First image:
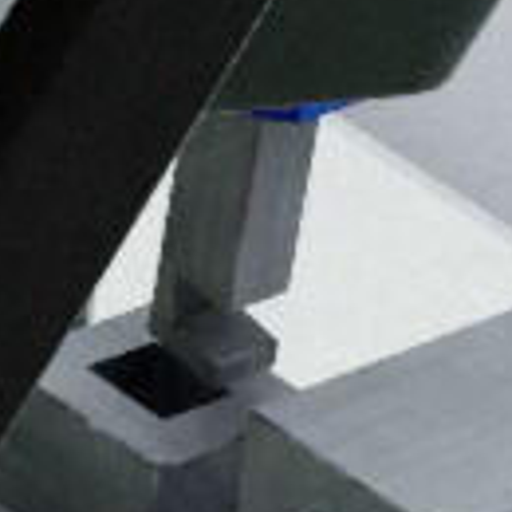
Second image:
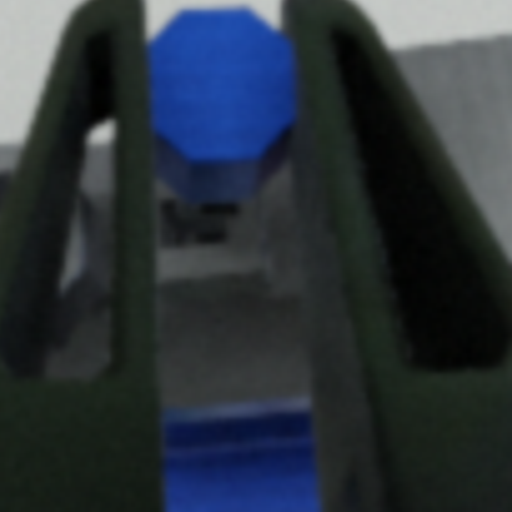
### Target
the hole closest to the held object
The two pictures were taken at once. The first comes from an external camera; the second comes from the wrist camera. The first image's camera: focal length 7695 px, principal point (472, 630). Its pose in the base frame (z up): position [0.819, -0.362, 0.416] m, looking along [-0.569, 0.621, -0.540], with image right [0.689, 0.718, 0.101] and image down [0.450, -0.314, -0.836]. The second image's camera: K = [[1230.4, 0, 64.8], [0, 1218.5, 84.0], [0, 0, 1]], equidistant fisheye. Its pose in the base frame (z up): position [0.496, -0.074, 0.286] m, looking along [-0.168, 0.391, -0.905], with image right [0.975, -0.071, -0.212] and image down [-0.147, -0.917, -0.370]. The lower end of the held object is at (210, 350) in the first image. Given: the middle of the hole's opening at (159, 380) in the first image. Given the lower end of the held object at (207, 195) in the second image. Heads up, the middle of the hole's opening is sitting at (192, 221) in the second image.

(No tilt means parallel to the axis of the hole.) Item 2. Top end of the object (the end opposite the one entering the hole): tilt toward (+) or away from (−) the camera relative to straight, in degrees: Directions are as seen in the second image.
4°
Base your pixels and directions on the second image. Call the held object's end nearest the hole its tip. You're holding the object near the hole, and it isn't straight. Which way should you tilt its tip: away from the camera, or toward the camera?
toward
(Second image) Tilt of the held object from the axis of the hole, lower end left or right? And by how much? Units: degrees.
Left, 7°
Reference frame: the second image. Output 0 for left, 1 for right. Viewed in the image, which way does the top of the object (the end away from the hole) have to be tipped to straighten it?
0
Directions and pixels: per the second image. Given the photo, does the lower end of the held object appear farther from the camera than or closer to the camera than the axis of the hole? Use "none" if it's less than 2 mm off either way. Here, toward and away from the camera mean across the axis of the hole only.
none
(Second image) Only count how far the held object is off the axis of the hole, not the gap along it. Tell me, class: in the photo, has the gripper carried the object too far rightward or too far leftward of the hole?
It has carried it too far rightward.
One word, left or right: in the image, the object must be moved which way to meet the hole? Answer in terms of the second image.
left
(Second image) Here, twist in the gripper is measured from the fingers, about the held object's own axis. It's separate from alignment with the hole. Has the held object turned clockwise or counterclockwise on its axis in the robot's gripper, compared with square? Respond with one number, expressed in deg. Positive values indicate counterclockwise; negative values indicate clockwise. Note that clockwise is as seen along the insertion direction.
+1
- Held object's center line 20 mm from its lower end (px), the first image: (249, 126)
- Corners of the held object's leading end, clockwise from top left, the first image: (143, 331), (208, 306), (277, 368), (212, 393)
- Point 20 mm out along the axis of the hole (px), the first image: (181, 137)
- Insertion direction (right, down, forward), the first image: [-0.10, 0.84, 0.54]
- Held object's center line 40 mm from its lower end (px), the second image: (218, 89)
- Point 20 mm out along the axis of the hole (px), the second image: (172, 175)
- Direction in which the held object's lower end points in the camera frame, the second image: [0.08, 0.35, 0.93]
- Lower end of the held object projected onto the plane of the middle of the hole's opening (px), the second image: (209, 201)
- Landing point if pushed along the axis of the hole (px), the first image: (206, 386)
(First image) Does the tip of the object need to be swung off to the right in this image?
Yes.
